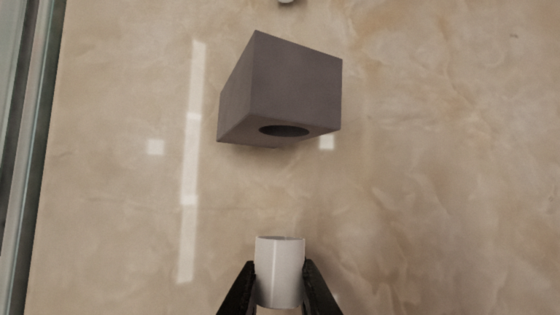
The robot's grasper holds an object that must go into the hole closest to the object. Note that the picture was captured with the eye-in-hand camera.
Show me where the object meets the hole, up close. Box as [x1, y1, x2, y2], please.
[140, 35, 420, 315]
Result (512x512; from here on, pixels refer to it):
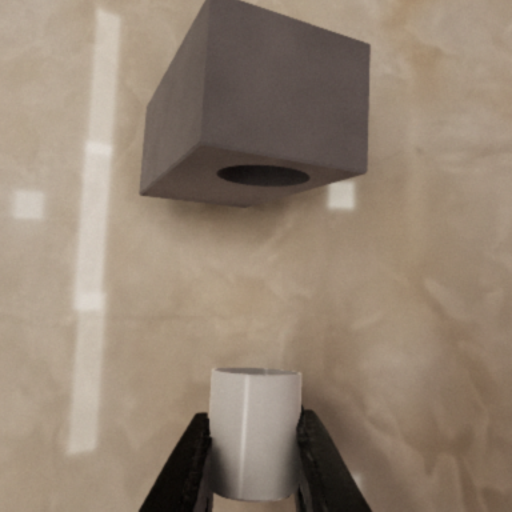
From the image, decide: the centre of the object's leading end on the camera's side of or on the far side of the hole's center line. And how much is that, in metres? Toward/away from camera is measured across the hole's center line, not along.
0.002 m to the far side
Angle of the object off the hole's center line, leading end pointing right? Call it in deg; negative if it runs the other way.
-1
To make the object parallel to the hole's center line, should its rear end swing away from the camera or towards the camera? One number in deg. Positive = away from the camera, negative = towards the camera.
9
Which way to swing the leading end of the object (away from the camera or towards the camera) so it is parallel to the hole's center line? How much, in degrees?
9° towards
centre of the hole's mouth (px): [263, 176]
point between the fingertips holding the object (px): [252, 431]
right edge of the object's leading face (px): [301, 373]
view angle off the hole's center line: 77°
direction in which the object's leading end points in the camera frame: [0.04, -0.96, 0.26]
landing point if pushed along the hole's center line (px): [266, 178]
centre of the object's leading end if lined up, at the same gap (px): [253, 372]
